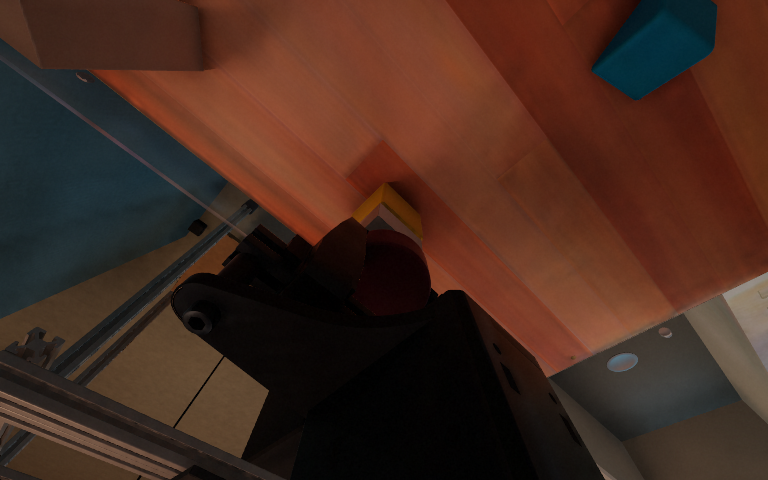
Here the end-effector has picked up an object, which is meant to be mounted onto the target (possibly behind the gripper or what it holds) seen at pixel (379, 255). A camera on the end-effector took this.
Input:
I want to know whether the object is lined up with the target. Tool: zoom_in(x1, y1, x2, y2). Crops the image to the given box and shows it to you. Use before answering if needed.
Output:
zoom_in(280, 180, 460, 360)
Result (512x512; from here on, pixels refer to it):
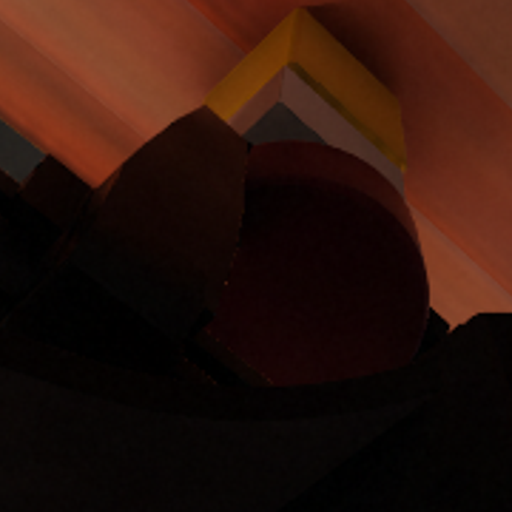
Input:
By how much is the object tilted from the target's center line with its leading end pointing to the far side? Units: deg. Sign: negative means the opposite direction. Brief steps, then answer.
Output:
If it were straight, the object would be seen about 35° from end-on
It's seen about 27° from end-on
Its tail end leans 35 - 27 = 8° to the near side, so its leading end points to the far side
Answer: 8
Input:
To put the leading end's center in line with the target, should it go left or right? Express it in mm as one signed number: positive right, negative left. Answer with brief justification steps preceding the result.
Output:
Leading end at (288, 260), target at (282, 214)
Gap along the axis ≈ 8.3 mm
Pushed straight on, it lands at (291, 231)
Its miss has a component of 10.7 px right
Scale that way ≈ 6.1 px/mm
Offset = 10.7 / 6.1 = 1.8 mm
Answer: -1.8
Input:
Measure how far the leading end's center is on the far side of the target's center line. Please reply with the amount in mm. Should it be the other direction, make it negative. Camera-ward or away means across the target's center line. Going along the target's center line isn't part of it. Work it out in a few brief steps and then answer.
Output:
Leading end at (288, 260), target at (282, 214)
Gap along the axis ≈ 8.3 mm
Pushed straight on, it lands at (291, 231)
Its miss has a component of 16.2 px to the far side
Scale that way ≈ 5.14 px/mm
Offset = 16.2 / 5.14 = 3.2 mm
Answer: 3.2
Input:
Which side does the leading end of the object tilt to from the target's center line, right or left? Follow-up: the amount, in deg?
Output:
left, 5 deg
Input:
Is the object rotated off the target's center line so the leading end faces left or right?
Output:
left
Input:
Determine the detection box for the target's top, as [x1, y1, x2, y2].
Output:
[157, 98, 410, 314]
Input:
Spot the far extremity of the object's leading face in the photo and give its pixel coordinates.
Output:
(278, 371)
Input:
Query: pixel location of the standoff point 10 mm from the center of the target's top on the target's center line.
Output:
(278, 249)
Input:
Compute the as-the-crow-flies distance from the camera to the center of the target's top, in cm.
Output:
13.6 cm
